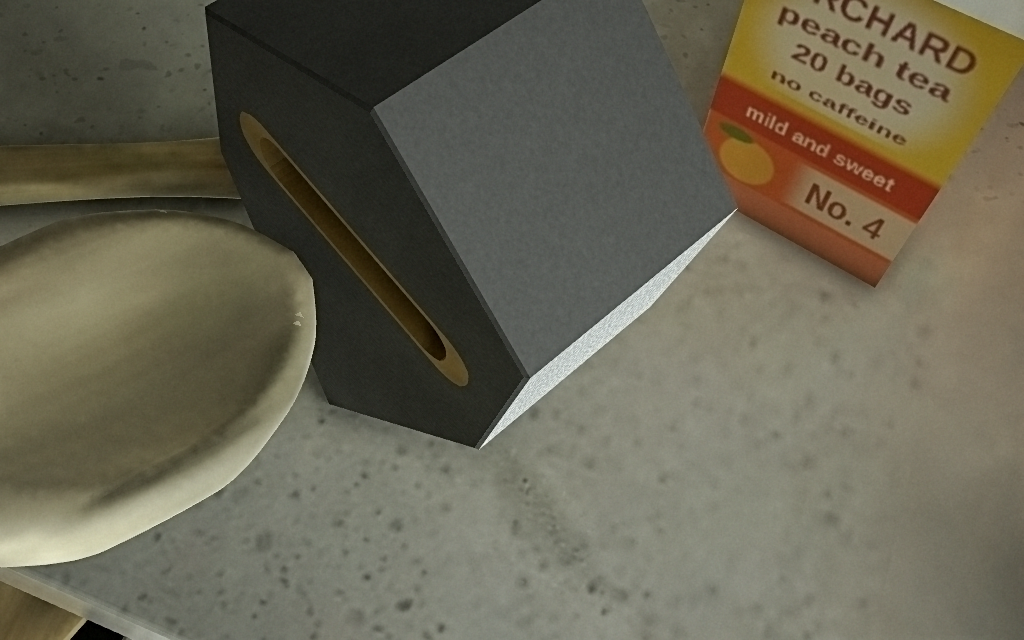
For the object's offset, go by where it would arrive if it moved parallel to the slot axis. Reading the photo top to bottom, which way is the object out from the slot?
Toward the top
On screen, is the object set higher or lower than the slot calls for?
higher
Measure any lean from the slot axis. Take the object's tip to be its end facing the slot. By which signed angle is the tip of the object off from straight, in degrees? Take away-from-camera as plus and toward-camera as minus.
+4.9°
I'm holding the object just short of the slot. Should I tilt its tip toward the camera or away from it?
Toward the camera.
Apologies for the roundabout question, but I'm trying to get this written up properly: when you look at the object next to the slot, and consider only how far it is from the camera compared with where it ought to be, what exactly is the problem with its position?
It's too close to the camera
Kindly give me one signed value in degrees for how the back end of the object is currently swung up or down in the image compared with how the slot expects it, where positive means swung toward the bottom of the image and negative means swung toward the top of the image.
-7.4°
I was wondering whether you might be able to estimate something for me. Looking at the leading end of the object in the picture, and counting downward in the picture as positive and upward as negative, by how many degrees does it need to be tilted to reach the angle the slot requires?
-7.4°
